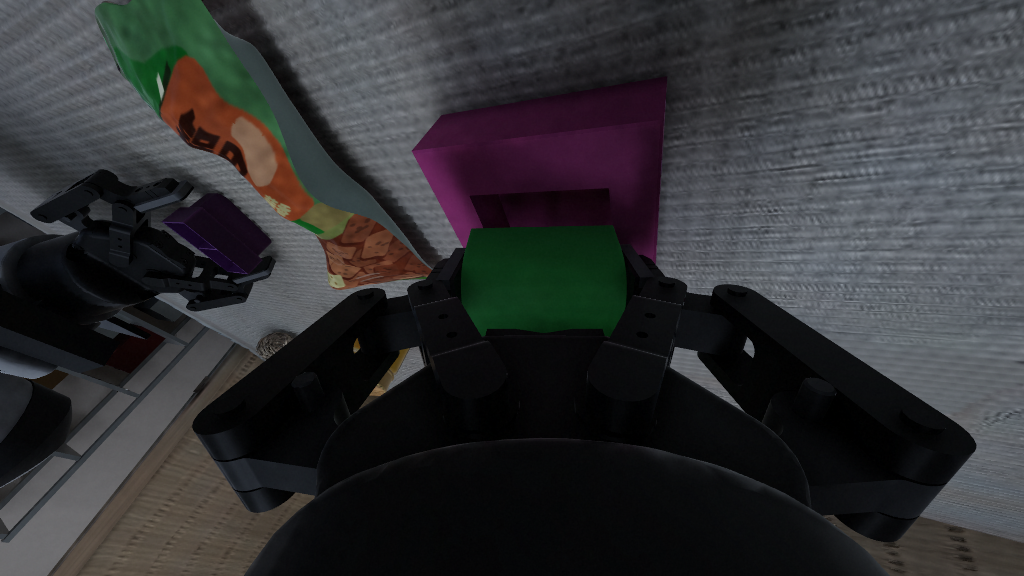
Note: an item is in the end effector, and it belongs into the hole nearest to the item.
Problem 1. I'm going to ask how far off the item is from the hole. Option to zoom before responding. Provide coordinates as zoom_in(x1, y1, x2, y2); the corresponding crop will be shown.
zoom_in(430, 130, 710, 410)
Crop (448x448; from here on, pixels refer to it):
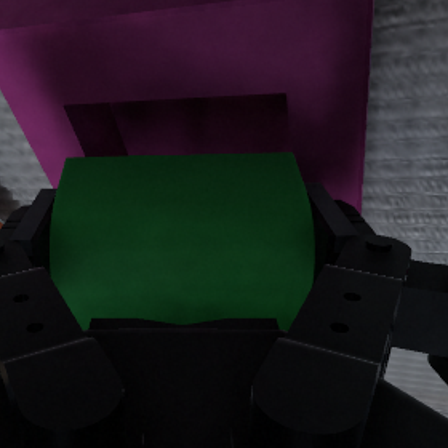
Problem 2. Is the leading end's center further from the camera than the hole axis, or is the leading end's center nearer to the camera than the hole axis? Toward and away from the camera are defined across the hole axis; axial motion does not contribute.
Further
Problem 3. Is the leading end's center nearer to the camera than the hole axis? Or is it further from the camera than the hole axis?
Further
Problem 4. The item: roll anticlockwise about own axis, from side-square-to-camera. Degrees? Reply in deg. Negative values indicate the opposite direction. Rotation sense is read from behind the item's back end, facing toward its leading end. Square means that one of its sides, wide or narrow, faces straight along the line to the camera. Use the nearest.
-1
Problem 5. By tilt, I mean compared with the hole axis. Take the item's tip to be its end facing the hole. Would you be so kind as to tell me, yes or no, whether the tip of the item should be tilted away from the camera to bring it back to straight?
No
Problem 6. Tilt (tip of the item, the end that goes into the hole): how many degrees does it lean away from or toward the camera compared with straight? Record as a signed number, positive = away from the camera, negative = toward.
16°
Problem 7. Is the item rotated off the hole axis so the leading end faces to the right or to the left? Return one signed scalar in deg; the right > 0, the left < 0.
-12
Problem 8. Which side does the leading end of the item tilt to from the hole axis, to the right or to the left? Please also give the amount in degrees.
12° left
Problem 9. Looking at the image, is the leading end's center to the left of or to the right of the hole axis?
Right
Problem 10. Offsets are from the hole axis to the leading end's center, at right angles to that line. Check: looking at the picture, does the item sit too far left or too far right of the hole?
Too far right
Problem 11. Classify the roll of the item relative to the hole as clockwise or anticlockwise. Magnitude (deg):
11° clockwise
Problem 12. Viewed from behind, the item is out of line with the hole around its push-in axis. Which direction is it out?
Clockwise
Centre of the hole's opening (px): (187, 184)
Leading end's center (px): (177, 242)
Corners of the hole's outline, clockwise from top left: (62, 104), (286, 92), (298, 254), (123, 243)
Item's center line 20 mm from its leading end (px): (178, 287)
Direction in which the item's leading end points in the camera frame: [0.05, -0.65, 0.76]
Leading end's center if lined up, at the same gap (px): (174, 224)
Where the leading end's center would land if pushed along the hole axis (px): (190, 203)
